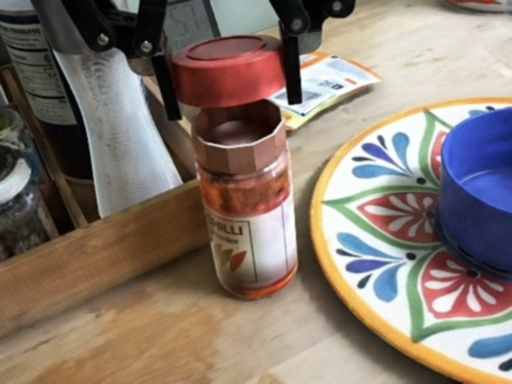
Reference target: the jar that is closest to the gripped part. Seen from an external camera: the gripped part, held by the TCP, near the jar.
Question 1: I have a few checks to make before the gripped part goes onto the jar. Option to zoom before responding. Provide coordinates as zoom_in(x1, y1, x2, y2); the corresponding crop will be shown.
zoom_in(110, 0, 290, 180)
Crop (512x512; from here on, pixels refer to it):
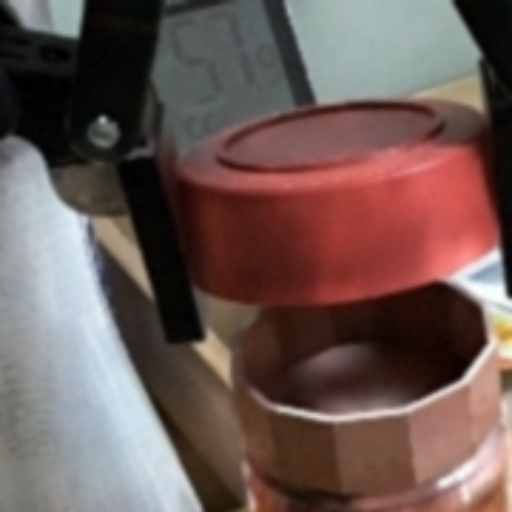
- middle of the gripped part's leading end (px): (346, 248)
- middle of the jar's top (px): (361, 339)
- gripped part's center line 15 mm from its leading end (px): (333, 165)
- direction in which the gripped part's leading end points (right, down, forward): [0.13, 0.87, 0.47]
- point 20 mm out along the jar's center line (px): (347, 244)
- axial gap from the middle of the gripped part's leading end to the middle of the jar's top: 1.88 cm
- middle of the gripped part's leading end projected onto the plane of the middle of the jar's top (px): (360, 337)
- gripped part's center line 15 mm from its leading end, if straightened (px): (334, 171)
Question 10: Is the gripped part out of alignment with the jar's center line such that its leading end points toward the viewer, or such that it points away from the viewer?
toward
